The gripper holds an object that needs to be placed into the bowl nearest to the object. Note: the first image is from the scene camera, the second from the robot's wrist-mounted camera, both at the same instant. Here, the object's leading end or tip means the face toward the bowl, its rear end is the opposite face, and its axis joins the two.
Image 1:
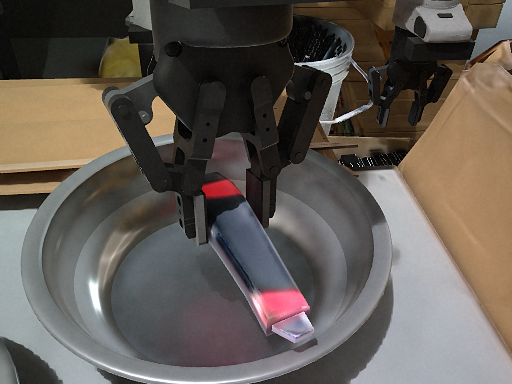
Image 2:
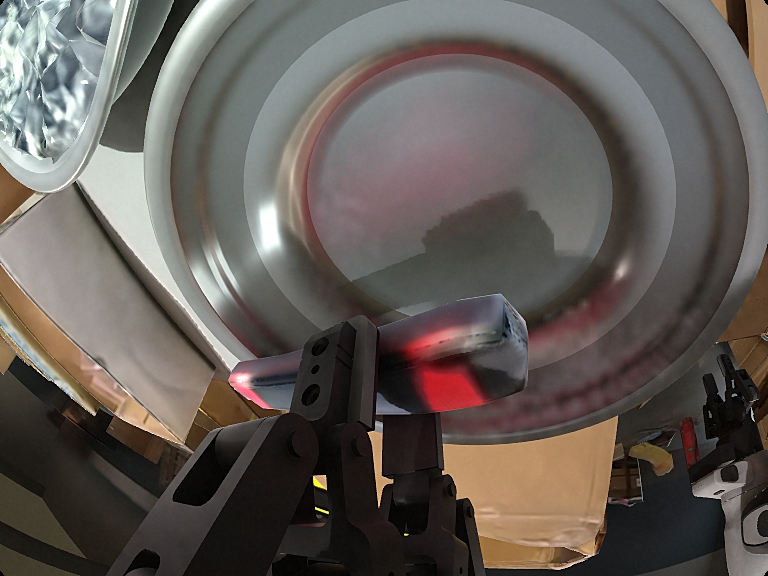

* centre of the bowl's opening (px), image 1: (212, 218)
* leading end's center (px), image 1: (240, 248)
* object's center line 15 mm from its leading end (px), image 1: (240, 231)
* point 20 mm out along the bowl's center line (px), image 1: (211, 197)
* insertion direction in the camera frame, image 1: [-0.03, 0.79, 0.61]
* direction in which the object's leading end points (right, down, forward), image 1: [-0.02, 0.78, 0.63]
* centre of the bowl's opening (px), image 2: (455, 319)
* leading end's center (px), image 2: (358, 361)
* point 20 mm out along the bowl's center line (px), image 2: (451, 366)
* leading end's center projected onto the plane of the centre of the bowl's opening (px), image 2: (363, 346)
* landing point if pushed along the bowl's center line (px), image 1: (240, 256)
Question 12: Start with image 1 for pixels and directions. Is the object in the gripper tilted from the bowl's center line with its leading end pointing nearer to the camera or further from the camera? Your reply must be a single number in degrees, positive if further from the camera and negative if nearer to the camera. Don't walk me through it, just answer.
1
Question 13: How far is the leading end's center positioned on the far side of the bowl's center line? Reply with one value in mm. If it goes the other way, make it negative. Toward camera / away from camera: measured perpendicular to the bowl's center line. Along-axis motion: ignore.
-38
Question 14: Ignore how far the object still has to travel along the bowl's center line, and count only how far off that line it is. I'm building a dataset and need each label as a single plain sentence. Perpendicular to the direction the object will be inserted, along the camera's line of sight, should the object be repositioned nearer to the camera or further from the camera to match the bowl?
It should be repositioned further from the camera.
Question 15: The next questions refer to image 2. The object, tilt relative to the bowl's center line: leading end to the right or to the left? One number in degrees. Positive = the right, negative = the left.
1
